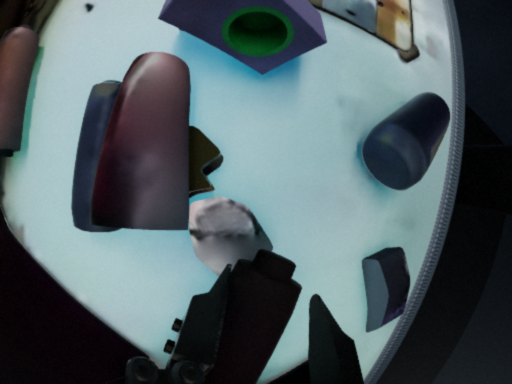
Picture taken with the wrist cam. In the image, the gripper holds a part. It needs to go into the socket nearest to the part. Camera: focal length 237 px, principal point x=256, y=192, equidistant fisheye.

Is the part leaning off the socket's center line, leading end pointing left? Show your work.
Leading end at x=278, y=256
50 mm back along its center line: x=235, y=344
If it were straight, that would be at x=275, y=354
The difference has a component of 39.6 px left
At about 2.06 px/mm, that's 39.6 / 2.06 = 19.2 mm
Its back end leans asin(19.2 / 50) = 23° that way, so its leading end points right
Answer: no
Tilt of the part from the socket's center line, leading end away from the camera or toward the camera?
toward
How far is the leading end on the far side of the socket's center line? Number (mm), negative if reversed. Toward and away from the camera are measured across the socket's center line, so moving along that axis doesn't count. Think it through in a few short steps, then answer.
Leading end at x=278, y=256, socket at x=257, y=33
Gap along the axis ≈ 127.3 mm
Pushed straight in, it lands at x=275, y=37
Its miss has a component of 3.9 px away from the camera
Scale that way ≈ 1.11 px/mm
Offset = 3.9 / 1.11 = 3.5 mm
Answer: +3.5
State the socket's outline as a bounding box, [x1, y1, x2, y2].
[228, 11, 287, 52]
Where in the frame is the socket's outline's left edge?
x=228, y=34
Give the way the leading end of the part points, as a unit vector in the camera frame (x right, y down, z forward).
[0.40, -0.91, 0.10]
